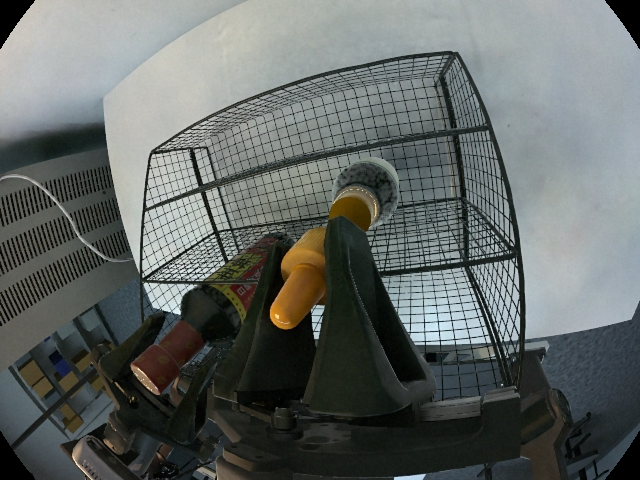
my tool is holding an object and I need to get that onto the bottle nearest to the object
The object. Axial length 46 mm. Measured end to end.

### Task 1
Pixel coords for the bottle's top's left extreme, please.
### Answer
[328, 216]
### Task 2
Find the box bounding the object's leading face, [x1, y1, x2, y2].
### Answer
[298, 227, 358, 282]
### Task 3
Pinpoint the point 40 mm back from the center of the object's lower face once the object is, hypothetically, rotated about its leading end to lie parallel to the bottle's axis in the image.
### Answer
[296, 303]
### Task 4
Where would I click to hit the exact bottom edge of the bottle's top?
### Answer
[348, 238]
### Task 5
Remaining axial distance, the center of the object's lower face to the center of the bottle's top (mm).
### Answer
34 mm
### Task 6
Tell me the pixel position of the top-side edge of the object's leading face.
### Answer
[326, 227]
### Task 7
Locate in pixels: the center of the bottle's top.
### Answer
[349, 218]
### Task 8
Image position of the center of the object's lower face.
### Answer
[327, 256]
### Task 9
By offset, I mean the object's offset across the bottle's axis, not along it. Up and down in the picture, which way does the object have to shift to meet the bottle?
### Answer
Up
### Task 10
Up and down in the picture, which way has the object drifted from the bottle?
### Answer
Down
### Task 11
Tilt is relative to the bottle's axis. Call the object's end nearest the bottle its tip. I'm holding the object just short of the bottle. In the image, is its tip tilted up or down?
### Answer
Up
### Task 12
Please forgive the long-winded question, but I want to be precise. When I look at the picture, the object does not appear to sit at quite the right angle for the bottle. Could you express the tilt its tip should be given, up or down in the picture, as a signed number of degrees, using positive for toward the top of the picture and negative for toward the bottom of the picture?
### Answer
-7°
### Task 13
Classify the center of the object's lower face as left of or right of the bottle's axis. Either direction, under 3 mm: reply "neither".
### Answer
left
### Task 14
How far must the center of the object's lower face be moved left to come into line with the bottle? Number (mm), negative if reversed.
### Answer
-4
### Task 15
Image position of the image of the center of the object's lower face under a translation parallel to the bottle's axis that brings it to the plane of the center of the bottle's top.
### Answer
[342, 232]
